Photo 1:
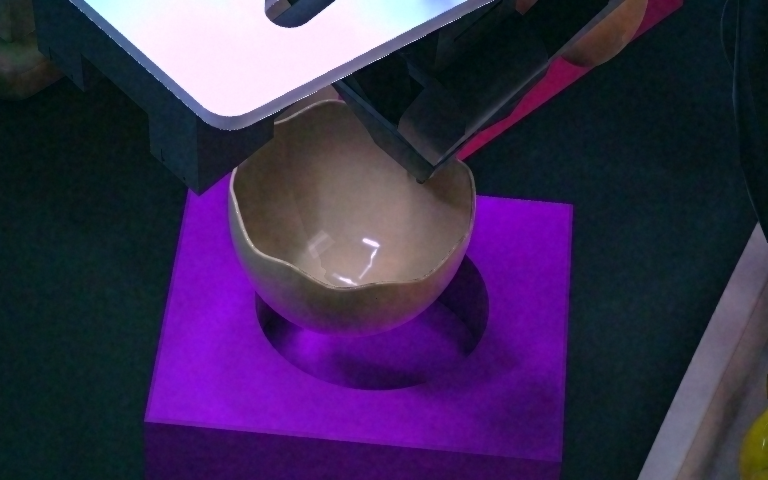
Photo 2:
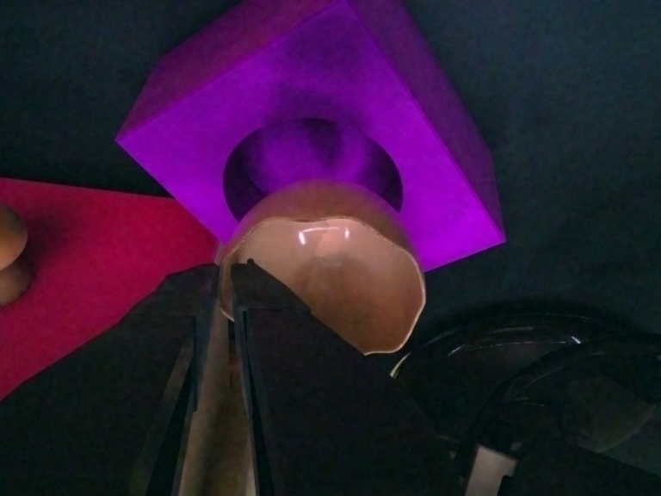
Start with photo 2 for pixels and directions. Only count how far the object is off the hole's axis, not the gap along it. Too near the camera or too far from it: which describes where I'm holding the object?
Too far from it.

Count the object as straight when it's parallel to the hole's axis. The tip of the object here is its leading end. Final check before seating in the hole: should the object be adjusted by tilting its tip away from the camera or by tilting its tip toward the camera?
It should be adjusted by tilting its tip 5° toward the camera.

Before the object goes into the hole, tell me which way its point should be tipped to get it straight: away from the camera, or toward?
Toward

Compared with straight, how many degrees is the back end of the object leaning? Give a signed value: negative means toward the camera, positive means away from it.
-5°

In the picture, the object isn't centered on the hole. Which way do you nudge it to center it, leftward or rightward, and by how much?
Leftward, 5.1 mm

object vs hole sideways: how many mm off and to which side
5.1 mm, right

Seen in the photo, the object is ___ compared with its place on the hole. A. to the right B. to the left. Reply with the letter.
A
